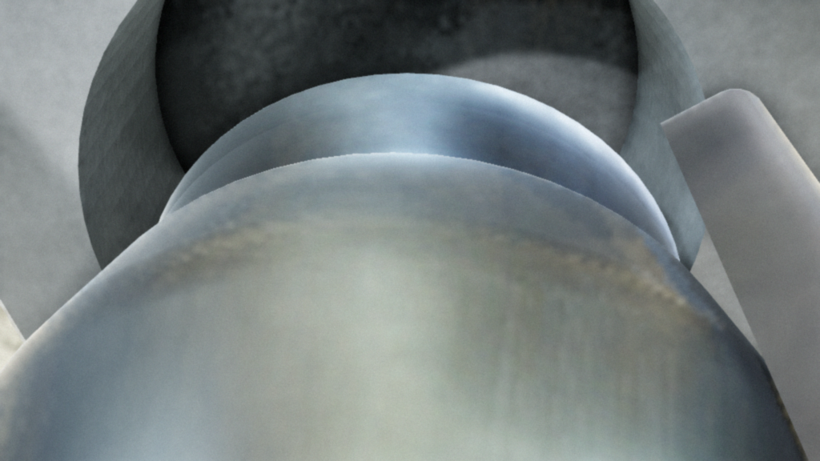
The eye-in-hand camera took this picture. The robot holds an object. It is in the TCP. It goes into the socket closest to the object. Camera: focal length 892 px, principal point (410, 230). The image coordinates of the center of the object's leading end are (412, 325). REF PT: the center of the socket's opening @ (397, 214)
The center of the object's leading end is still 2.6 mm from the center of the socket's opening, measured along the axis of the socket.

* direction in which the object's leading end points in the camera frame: [0.05, -0.49, 0.87]
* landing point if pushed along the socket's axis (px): (411, 308)
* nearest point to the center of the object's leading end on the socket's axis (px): (397, 229)
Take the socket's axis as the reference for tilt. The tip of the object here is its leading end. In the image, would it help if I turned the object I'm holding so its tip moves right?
No
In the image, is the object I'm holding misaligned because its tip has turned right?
Yes
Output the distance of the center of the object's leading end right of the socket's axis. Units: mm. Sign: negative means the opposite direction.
1.2
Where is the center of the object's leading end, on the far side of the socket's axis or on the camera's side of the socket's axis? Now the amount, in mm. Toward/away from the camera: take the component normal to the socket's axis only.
far side, 9.8 mm
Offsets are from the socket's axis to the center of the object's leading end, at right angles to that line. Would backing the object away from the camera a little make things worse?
Yes
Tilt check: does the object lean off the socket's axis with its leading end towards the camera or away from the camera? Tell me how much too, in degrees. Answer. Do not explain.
away, 1°
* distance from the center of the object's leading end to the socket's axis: 9.8 mm
